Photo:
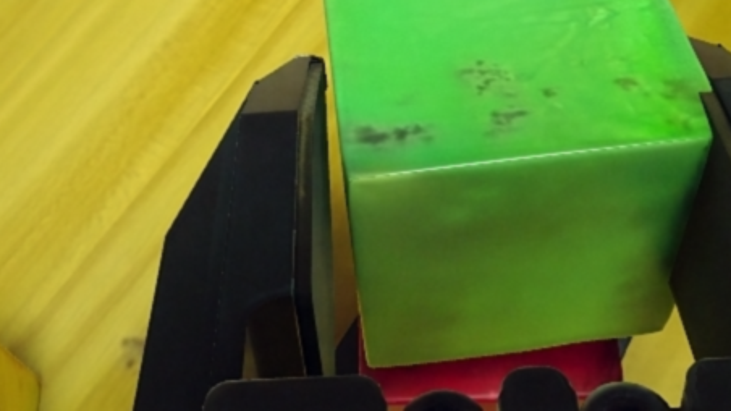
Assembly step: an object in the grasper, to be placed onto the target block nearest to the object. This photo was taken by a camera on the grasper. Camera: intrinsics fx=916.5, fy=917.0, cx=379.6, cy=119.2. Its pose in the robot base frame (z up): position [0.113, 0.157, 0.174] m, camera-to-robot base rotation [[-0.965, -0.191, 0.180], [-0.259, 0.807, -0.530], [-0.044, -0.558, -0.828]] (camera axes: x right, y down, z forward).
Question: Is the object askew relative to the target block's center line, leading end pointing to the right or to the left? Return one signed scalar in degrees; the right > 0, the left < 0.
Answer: 2
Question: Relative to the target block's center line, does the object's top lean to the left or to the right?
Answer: left
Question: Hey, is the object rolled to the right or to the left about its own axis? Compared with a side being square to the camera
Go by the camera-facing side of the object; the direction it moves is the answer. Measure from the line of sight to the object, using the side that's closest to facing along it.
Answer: right
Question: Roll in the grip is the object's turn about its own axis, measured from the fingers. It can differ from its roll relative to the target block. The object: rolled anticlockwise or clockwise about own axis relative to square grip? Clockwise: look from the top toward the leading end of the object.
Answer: anticlockwise
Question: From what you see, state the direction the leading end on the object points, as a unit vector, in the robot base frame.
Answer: [-0.05, 0.15, -0.99]
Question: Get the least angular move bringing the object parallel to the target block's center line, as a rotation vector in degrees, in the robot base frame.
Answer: [-9, -3, 0]
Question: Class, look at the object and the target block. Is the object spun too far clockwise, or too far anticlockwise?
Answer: anticlockwise
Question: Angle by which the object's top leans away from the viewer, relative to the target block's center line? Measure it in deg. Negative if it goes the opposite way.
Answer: 9
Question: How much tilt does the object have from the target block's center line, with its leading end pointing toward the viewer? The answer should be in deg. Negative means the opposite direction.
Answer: 9
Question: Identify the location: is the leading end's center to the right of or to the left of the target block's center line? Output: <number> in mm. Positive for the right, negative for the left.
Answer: 0
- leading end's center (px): [489, 229]
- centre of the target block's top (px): [482, 274]
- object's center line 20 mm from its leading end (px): [495, 137]
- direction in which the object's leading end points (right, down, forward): [0.05, 0.68, 0.73]
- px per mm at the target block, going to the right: 6.4
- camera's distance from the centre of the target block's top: 14.7 cm
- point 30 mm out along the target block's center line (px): [493, 177]
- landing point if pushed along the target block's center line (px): [484, 272]
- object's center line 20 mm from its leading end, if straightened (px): [498, 156]
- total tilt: 9 deg
